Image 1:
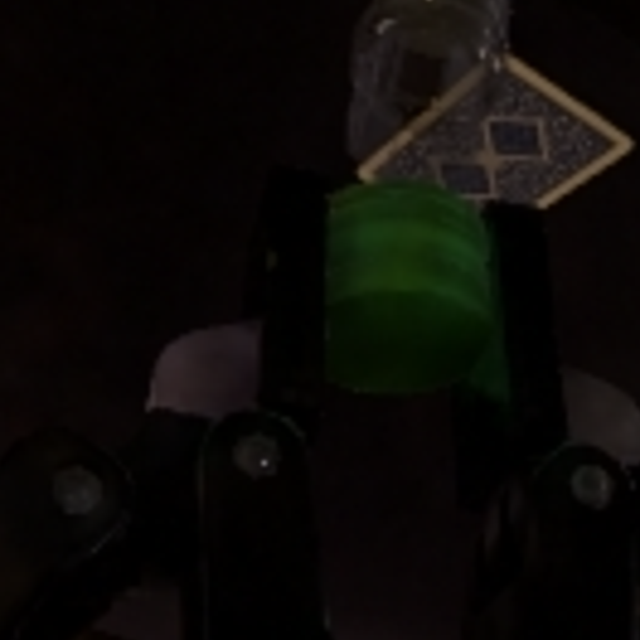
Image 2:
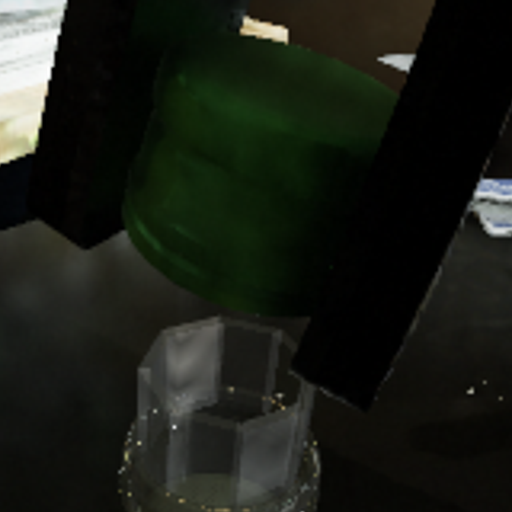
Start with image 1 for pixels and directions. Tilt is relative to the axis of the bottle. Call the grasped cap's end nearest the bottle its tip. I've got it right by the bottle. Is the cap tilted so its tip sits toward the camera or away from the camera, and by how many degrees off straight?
Tip away from the camera, 2°
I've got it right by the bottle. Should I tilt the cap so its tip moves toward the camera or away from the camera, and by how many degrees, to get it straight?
Tip toward the camera, 2°
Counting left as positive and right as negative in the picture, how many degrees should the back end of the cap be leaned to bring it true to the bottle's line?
12°
